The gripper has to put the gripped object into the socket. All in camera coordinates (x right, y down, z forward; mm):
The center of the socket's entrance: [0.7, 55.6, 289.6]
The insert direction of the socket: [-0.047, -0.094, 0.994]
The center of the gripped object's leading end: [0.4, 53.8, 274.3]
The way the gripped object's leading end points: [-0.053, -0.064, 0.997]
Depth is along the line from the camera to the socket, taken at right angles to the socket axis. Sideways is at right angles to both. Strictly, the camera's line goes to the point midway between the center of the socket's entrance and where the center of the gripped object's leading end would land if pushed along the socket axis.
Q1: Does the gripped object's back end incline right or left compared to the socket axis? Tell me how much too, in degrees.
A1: right, 0.6 degrees
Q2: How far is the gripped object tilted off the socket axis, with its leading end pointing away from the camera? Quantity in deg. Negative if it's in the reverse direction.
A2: 1.7
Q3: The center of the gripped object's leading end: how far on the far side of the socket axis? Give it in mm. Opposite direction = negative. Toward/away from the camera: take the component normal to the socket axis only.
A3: -3
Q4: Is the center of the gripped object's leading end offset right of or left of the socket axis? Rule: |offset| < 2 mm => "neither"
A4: neither
